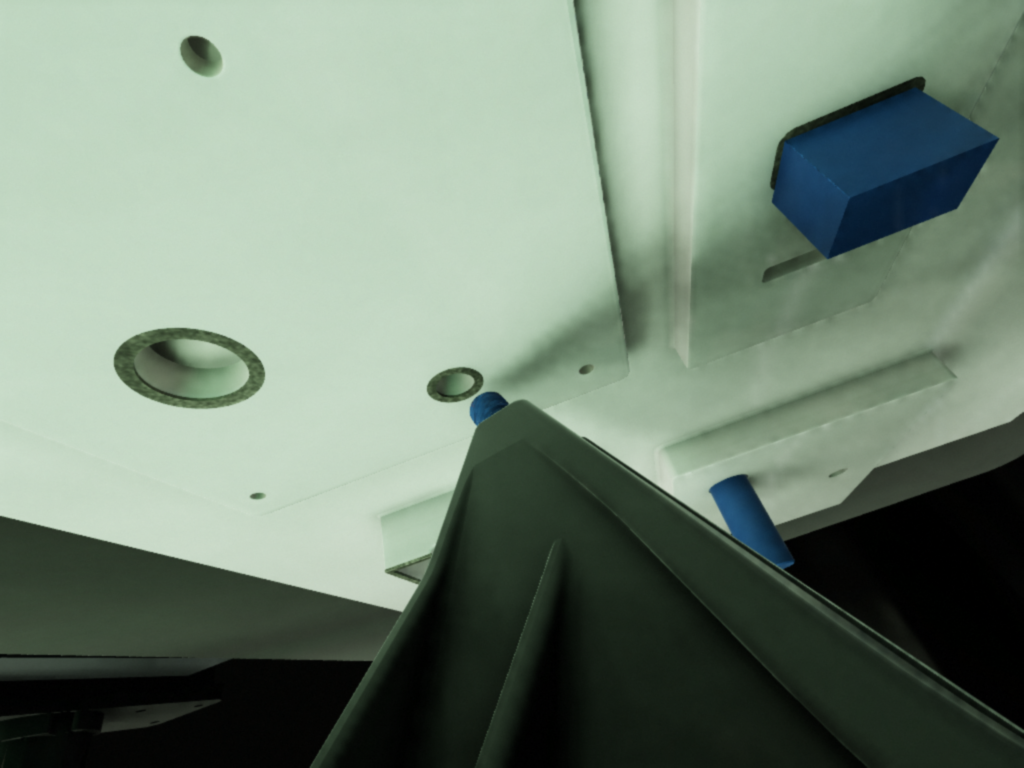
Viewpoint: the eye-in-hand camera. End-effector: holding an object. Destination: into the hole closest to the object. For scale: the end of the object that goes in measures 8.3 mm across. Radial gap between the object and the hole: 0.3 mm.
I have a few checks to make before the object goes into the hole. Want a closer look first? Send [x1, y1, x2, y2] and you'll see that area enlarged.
[400, 320, 570, 490]
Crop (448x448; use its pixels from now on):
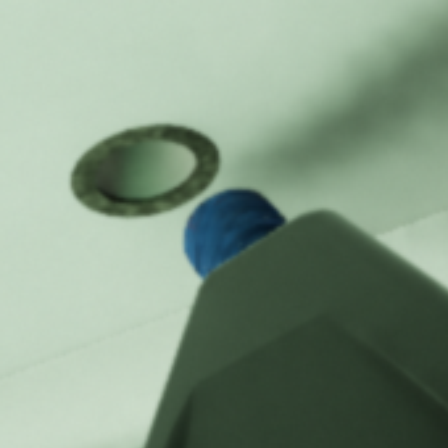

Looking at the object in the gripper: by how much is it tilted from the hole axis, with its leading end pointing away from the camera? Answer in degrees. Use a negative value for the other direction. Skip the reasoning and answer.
32

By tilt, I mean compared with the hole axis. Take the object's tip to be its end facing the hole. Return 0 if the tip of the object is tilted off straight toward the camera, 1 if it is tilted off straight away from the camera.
1

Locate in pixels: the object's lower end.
(229, 232)

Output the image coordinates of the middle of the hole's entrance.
(146, 173)

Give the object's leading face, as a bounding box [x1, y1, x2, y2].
[181, 185, 276, 278]

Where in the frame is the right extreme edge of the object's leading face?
(276, 217)

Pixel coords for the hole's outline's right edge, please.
(197, 161)

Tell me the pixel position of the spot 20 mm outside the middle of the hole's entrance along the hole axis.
(193, 381)

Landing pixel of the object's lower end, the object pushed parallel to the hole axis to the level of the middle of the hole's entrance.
(210, 159)
